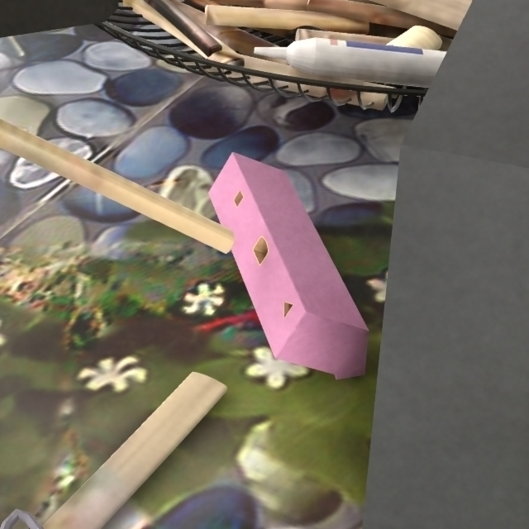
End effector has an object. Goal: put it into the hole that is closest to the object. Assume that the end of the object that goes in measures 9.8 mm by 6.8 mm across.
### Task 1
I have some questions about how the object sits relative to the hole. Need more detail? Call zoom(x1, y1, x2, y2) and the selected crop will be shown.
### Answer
zoom(130, 180, 290, 340)
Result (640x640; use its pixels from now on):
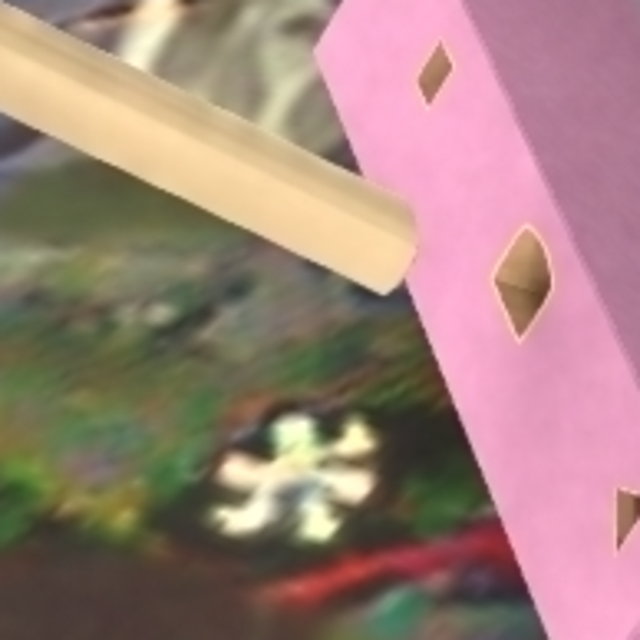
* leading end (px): [402, 245]
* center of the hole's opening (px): [524, 278]
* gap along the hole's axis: 12.6 mm
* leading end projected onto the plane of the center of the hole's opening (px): [512, 281]

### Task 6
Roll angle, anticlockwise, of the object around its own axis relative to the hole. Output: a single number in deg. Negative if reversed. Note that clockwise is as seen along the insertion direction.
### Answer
0

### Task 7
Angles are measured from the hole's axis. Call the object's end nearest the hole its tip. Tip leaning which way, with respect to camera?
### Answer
Toward the camera.

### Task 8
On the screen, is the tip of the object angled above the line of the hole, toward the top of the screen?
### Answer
No

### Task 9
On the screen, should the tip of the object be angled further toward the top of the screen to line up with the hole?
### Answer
Yes

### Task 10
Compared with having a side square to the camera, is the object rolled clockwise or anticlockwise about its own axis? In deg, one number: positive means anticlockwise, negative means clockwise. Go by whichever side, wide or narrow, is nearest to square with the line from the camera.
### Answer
-25

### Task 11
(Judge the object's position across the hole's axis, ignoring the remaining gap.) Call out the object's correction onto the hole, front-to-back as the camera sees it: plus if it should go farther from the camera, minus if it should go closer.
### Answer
-2.1 mm

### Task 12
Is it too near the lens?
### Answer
No

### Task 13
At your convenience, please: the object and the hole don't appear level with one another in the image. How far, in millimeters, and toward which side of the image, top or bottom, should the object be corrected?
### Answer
Toward the top, 0.6 mm

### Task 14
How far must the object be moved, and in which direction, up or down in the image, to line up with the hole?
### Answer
0.6 mm up
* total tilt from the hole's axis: 7 deg
